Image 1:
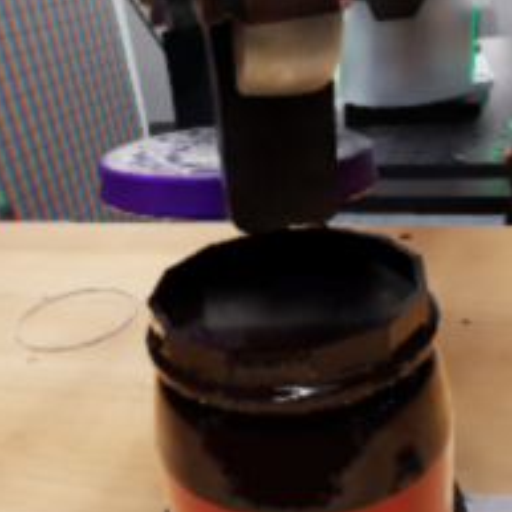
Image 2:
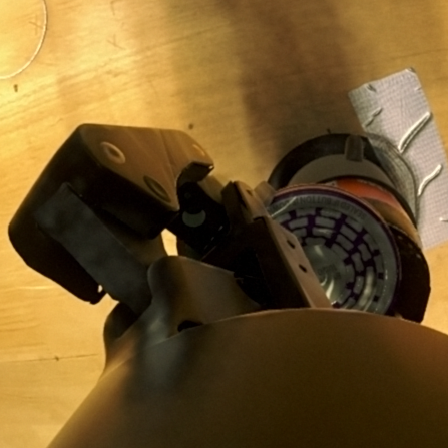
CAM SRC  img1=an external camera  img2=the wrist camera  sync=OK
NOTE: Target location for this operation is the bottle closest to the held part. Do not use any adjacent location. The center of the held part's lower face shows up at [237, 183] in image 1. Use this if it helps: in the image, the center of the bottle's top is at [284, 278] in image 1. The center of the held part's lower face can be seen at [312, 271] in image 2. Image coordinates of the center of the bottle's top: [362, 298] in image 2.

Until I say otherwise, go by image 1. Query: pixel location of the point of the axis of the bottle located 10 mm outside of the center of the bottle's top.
[279, 235]
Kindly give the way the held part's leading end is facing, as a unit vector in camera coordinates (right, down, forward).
[0.06, 0.91, 0.40]
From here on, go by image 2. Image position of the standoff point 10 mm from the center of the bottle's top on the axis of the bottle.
[365, 309]
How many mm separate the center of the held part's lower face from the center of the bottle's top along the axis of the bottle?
13.8 mm
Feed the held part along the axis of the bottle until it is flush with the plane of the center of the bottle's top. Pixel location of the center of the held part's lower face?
[311, 257]
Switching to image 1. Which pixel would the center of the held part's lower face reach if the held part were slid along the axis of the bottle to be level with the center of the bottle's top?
[245, 235]
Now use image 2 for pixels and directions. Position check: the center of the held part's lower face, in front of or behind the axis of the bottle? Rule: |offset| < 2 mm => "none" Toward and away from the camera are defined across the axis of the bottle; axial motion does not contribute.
In front
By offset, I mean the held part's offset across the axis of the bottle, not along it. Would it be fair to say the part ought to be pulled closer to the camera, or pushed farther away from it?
pushed
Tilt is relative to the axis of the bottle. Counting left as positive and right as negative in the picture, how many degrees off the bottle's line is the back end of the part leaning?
-1.8°
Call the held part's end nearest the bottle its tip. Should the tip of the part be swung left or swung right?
It should be swung right.
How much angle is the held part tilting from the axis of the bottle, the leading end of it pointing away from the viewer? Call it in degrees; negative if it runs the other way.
+6.5
